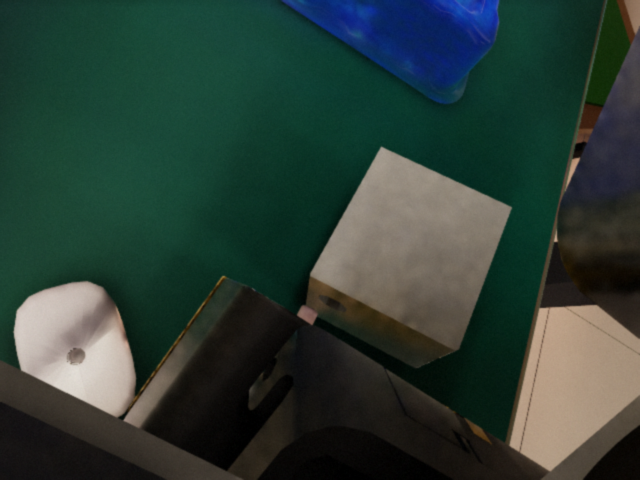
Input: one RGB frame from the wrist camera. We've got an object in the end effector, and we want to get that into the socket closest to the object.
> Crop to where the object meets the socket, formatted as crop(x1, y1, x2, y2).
crop(260, 260, 360, 360)
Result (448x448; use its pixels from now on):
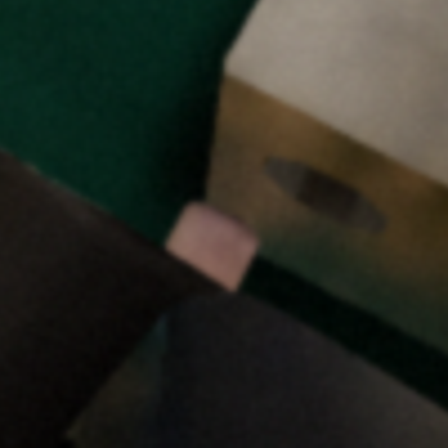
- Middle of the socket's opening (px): (324, 194)
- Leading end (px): (224, 221)
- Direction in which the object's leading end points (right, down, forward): [0.43, -0.80, 0.42]
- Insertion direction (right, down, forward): [0.46, -0.81, 0.38]
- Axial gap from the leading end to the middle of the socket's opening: 1.6 mm
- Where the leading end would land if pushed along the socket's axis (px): (236, 199)
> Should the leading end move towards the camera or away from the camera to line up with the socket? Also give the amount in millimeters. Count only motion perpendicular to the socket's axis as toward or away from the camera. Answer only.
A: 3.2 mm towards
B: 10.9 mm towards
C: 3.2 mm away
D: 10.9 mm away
B
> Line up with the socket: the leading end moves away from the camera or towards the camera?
Towards
